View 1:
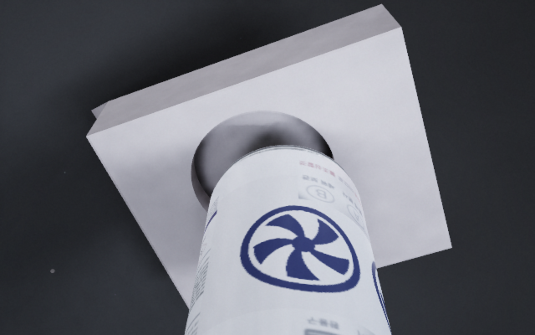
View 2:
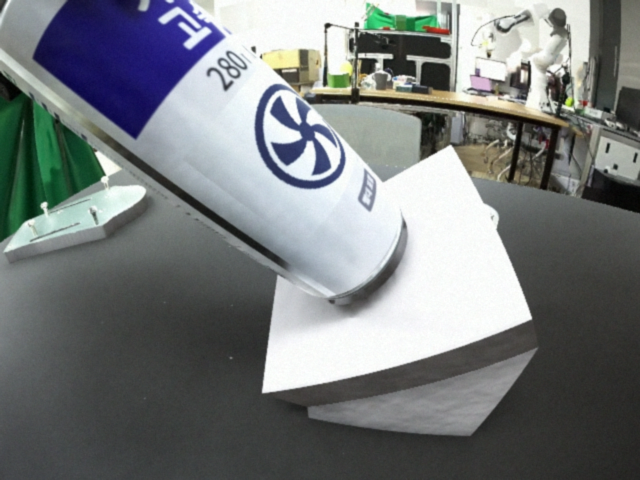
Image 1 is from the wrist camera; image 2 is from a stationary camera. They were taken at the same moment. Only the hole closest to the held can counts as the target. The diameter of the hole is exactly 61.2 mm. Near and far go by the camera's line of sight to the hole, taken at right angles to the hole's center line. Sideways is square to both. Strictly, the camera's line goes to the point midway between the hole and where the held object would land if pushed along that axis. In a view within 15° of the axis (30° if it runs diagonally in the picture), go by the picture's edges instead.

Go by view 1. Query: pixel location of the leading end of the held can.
(284, 207)
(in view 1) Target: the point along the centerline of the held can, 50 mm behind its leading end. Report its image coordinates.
(286, 298)
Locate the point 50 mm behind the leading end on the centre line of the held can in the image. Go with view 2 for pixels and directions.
(271, 177)
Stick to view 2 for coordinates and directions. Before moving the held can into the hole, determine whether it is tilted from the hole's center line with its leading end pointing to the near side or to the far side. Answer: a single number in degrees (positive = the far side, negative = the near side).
-0.4
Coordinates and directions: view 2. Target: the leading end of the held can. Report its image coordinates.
(349, 243)
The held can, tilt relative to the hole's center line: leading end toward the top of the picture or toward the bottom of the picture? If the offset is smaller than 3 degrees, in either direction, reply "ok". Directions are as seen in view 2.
ok
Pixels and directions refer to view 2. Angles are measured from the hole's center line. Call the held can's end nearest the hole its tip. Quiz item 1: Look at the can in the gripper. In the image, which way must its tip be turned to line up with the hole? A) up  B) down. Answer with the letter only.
B
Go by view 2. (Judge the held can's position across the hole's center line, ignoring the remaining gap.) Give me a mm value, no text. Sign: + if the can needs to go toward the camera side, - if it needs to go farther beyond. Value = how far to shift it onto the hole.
-10.2
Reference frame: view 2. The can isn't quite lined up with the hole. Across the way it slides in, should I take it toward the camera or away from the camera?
away
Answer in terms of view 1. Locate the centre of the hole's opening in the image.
(263, 177)
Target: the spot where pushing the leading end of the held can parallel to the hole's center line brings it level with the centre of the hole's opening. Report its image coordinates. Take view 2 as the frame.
(366, 258)
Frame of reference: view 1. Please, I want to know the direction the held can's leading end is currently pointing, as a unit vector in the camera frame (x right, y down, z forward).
[0.02, -0.52, 0.85]
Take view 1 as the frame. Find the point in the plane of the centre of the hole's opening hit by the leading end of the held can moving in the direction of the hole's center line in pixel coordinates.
(283, 188)
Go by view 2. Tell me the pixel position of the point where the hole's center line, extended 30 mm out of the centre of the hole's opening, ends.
(319, 217)
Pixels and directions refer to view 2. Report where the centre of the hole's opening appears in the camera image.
(355, 251)
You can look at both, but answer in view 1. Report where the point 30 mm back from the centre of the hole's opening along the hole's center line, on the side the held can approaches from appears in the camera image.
(263, 218)
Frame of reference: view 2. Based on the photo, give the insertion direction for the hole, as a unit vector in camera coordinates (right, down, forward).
[0.64, 0.54, 0.55]
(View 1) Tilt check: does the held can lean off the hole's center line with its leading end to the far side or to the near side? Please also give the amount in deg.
near side, 1.4 degrees
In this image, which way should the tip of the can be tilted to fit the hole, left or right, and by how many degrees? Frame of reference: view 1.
Left, 1.7 degrees
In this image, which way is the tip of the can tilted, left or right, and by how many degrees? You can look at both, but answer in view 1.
Right, 1.7 degrees
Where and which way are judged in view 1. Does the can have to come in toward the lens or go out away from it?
in
